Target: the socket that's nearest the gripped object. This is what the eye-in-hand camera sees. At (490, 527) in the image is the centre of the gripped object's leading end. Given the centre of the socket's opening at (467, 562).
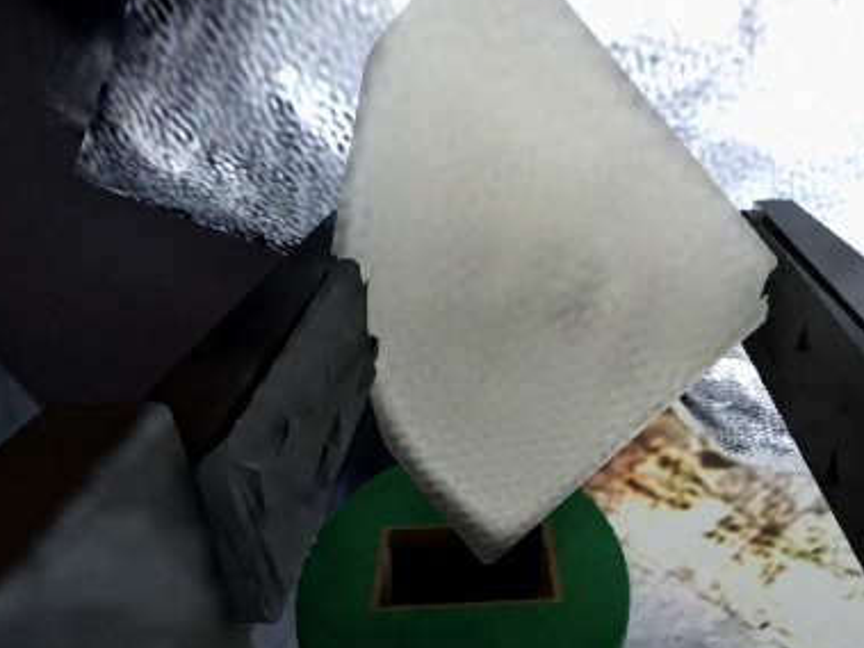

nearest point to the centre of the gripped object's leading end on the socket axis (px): (467, 524)

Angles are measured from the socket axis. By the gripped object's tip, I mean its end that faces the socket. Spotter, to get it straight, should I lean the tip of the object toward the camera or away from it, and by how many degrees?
Toward the camera, 3°
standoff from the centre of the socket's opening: 7.3 mm

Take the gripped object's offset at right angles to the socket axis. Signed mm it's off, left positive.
-3.3 mm

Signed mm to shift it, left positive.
3.3 mm

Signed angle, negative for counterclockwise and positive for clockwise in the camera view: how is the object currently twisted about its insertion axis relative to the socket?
7°
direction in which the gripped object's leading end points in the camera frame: [-0.05, 0.91, 0.40]
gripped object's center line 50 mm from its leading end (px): (506, 203)
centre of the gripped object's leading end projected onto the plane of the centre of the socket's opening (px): (489, 564)
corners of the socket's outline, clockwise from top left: (389, 529), (543, 523), (554, 598), (378, 607)
